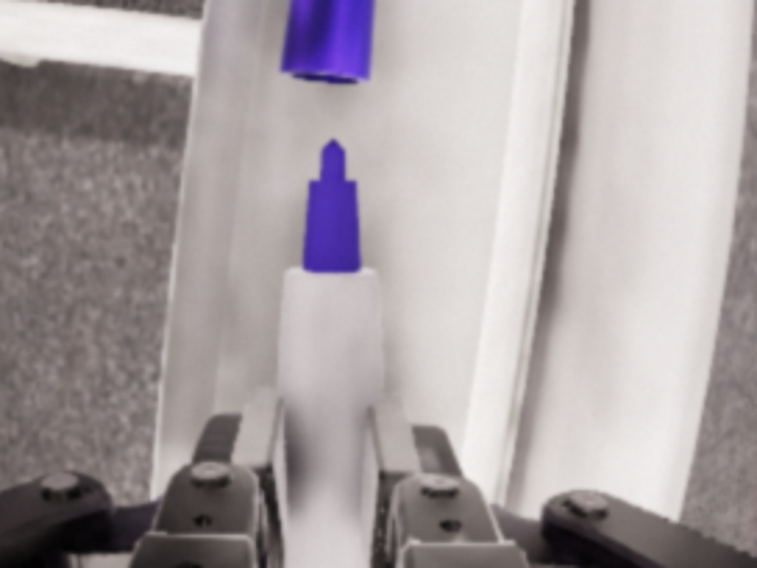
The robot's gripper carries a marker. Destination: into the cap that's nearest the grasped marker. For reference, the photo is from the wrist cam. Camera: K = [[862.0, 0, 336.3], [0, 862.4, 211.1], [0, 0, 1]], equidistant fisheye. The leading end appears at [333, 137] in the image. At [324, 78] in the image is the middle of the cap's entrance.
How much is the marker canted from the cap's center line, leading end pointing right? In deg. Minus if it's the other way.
-5

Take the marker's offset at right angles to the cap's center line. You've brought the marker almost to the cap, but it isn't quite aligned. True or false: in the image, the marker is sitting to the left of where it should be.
False

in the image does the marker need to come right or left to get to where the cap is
left

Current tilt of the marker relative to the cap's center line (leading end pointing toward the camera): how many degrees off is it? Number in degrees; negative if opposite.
0

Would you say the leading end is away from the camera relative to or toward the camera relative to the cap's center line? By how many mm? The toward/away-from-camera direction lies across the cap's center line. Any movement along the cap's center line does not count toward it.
Hard to tell from this view: probably between 15 mm toward and 3 mm away. A closer look or another angle would help.

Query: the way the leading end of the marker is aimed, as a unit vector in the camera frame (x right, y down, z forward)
[0.01, -1.00, -0.05]

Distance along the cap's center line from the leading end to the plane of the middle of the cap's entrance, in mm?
10 mm

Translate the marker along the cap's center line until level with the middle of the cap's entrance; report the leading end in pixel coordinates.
[339, 79]

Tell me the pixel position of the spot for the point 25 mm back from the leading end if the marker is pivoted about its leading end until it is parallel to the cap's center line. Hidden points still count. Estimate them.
[319, 287]

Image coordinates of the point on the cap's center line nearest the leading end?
[319, 136]
